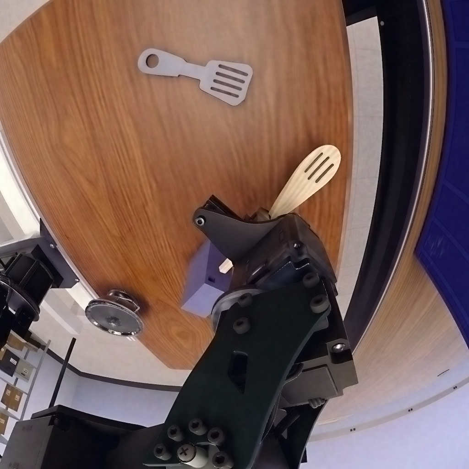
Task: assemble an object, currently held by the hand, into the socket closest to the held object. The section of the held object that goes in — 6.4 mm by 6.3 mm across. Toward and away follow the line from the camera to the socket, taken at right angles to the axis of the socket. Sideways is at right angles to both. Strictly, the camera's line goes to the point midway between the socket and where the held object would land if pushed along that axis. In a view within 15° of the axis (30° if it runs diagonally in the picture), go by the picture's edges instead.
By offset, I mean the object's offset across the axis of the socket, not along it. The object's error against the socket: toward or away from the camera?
Away
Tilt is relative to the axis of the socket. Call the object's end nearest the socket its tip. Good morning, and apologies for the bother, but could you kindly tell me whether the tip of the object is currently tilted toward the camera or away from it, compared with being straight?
Toward
